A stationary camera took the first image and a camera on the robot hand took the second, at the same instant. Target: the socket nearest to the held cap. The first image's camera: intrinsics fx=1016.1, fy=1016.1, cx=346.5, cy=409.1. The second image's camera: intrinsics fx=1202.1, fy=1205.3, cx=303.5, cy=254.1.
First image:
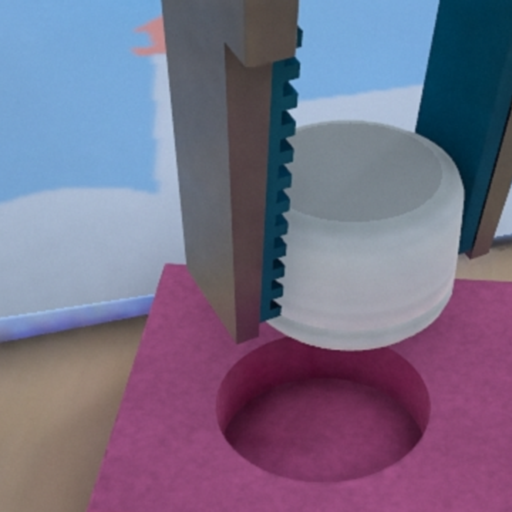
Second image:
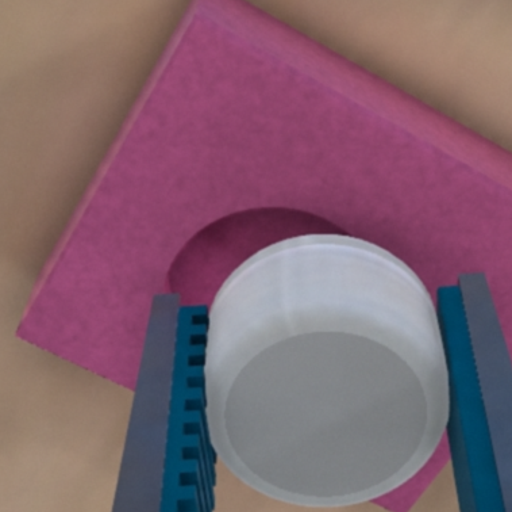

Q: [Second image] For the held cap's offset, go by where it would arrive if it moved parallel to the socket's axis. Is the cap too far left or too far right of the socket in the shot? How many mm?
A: Right, 7.4 mm
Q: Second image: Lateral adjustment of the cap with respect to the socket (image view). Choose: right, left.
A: Left
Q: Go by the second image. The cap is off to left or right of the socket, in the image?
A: Right
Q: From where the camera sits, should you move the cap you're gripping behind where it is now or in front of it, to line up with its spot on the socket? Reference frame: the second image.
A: Behind
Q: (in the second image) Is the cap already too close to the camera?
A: Yes
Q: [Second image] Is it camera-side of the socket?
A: Yes.
